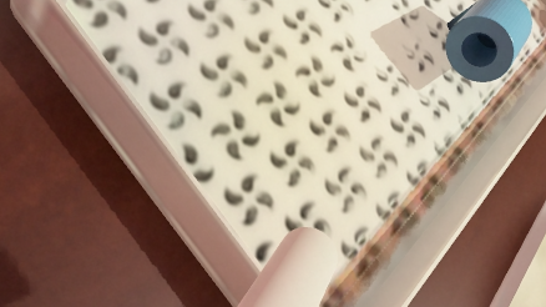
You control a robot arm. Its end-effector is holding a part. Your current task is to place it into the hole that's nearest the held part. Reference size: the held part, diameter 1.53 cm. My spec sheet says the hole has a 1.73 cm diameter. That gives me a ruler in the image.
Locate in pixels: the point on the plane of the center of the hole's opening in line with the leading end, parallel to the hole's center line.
(478, 43)
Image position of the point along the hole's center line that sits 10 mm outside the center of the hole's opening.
(473, 56)
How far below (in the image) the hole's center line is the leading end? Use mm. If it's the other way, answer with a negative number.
-3.0
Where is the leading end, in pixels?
(308, 255)
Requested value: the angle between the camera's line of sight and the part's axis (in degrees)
29.9°
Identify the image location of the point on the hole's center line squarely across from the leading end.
(310, 265)
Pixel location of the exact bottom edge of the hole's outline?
(477, 66)
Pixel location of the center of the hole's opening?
(479, 49)
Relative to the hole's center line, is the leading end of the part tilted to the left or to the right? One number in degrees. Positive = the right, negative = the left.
-12.9
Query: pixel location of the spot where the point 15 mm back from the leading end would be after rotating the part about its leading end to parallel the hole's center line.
(278, 291)
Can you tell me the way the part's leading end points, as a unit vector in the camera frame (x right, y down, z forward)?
[0.19, -0.20, 0.96]
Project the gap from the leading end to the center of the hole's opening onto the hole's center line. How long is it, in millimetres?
176.1 mm
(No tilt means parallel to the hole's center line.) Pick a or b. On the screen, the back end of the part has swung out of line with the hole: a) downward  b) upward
b
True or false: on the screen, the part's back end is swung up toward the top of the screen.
True
